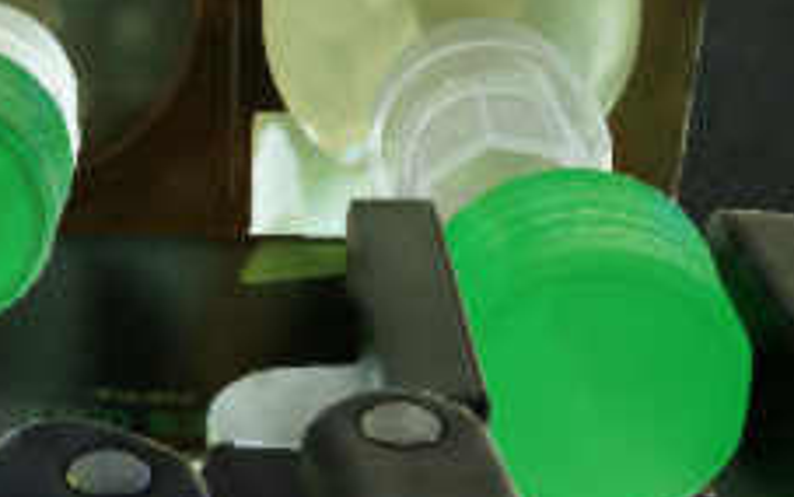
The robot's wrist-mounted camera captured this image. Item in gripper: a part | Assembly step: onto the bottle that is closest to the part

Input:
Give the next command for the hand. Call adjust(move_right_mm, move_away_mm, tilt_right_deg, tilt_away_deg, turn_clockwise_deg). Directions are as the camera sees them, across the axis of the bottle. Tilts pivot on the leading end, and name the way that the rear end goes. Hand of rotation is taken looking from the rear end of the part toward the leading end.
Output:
adjust(-3.0, 2.7, -1, -2, 0)
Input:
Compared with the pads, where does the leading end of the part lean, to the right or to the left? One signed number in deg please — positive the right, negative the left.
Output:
1
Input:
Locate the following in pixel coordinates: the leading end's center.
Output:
(560, 294)
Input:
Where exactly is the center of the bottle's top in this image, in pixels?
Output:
(506, 228)
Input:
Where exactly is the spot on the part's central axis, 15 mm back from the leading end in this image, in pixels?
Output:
(589, 382)
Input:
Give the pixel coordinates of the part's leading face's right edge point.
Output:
(705, 255)
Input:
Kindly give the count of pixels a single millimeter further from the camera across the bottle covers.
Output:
9.5
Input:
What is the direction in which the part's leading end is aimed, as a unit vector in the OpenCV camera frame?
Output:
[0.05, -0.37, 0.93]
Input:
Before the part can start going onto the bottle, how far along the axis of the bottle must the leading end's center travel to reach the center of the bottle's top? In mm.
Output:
21.6 mm
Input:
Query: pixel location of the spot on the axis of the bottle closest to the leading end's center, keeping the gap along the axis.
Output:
(533, 330)
